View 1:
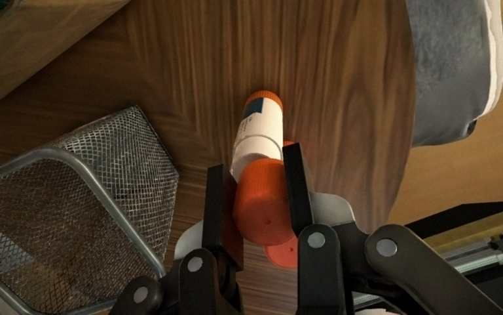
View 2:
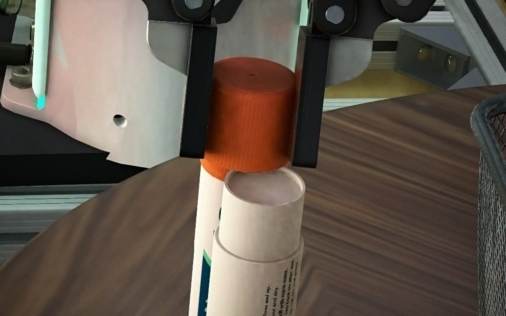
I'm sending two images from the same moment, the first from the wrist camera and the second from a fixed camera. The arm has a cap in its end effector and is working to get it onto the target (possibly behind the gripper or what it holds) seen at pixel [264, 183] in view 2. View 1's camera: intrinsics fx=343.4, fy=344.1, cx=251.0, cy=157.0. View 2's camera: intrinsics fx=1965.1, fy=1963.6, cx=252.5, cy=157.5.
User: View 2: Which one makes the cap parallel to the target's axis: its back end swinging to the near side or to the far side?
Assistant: near side
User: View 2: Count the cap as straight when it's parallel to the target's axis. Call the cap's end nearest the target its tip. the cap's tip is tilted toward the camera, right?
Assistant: yes
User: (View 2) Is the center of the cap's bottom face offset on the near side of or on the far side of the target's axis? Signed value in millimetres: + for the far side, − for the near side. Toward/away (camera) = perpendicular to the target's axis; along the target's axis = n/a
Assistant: 0.3
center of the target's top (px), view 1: (254, 175)
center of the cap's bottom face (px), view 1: (269, 184)
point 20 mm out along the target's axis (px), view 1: (251, 199)
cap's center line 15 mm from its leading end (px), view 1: (268, 206)
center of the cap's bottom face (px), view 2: (243, 150)
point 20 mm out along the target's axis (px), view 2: (271, 124)
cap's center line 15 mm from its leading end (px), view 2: (249, 104)
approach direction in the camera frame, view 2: [-0.09, 0.86, 0.51]
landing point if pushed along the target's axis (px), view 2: (240, 180)
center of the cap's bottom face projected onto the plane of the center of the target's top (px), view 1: (269, 173)
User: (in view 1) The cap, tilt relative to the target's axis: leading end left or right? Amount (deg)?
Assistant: 0.1° right
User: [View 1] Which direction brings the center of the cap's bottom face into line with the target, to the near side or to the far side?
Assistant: far side
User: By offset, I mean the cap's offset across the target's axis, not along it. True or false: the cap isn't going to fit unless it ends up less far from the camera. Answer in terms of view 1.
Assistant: False
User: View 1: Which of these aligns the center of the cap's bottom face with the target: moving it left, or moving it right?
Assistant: left
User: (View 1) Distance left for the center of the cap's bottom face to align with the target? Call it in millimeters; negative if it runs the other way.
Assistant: 6.9
